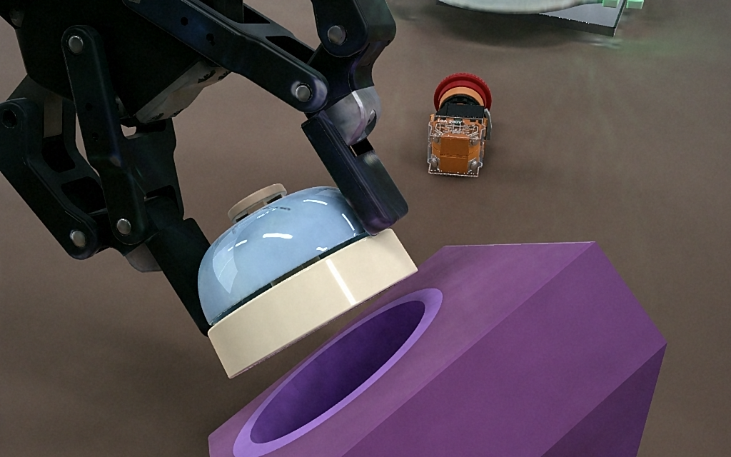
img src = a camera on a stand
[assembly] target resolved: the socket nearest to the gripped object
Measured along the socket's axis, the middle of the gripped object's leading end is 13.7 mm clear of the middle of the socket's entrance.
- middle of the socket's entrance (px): [337, 368]
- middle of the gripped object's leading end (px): [325, 324]
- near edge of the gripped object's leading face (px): [328, 321]
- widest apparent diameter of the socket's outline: 219 px
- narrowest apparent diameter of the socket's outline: 50 px
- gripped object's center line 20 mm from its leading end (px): [293, 268]
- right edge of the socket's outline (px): [421, 301]
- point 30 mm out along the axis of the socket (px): [279, 292]
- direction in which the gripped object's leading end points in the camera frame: [0.50, 0.86, -0.09]
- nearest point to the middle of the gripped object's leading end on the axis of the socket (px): [310, 334]
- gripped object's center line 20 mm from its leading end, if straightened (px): [286, 273]
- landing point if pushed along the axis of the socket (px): [351, 358]

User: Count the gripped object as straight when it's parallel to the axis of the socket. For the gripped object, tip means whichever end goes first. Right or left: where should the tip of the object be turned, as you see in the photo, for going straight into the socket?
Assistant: right

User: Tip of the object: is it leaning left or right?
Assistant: Left.

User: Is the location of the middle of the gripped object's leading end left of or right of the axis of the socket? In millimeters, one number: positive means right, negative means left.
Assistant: +5.4

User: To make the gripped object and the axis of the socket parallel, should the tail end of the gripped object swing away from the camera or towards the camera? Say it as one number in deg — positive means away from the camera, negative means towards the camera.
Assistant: -10

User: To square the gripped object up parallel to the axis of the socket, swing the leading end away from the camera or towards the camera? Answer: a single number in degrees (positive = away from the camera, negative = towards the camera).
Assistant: +10

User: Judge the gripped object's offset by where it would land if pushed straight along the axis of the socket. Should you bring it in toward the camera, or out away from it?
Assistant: Out away from it
